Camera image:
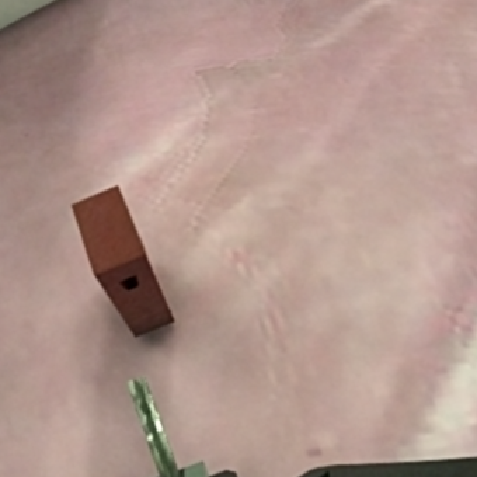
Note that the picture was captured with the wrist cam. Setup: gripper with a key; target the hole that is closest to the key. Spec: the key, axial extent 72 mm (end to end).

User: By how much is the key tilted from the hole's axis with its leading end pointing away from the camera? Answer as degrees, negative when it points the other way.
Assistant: -4.9
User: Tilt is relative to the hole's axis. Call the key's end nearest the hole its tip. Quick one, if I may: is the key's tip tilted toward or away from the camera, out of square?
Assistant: Toward
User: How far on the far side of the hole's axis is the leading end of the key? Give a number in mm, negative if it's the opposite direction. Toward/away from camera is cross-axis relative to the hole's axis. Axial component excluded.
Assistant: -2.9
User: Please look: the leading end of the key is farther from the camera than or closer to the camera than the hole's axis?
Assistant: Closer
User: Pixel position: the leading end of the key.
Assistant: (136, 379)
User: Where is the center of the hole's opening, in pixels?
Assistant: (130, 283)
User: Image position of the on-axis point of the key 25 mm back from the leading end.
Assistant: (166, 463)
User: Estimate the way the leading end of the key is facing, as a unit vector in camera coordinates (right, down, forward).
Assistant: [-0.33, -0.87, 0.35]
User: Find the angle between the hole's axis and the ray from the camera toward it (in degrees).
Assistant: 59.1°
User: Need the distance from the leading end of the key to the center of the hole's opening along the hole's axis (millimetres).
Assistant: 31.6 mm
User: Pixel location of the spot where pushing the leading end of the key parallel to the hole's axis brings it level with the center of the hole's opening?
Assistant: (105, 287)
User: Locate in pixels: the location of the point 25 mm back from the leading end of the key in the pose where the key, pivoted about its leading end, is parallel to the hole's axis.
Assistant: (166, 462)
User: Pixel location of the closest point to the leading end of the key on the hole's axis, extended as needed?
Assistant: (163, 373)
